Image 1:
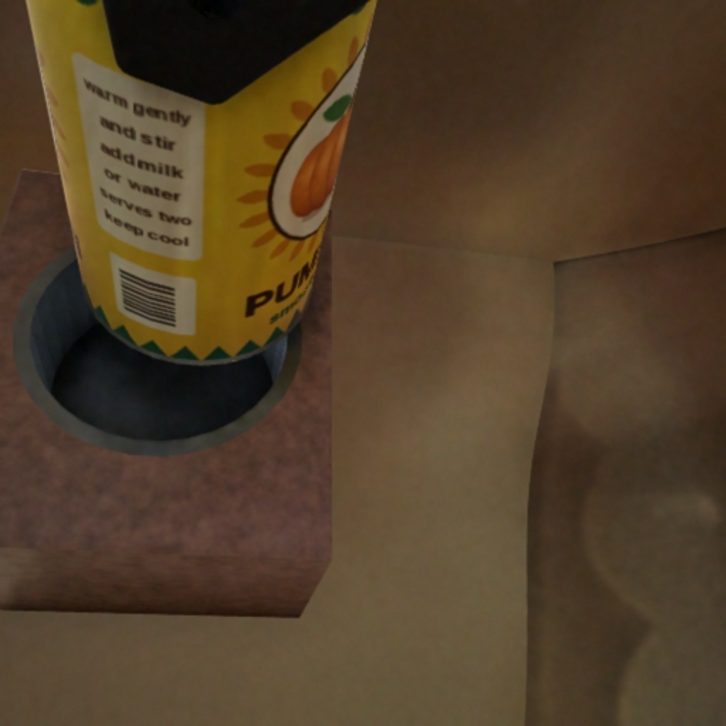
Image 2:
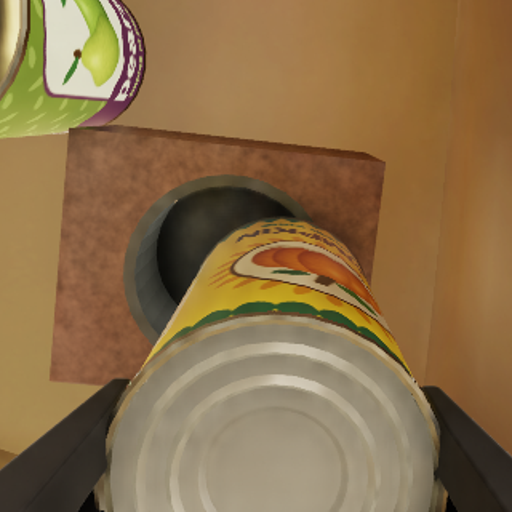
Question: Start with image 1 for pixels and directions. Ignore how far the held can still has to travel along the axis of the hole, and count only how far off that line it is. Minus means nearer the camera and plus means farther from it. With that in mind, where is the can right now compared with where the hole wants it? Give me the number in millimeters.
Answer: +16.7 mm
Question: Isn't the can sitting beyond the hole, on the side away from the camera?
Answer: Yes
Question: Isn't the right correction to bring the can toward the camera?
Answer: Yes
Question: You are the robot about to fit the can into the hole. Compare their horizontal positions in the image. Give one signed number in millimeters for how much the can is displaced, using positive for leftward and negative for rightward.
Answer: -8.3 mm
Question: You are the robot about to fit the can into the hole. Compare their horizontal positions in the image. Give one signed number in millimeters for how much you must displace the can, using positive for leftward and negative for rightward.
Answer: +8.3 mm
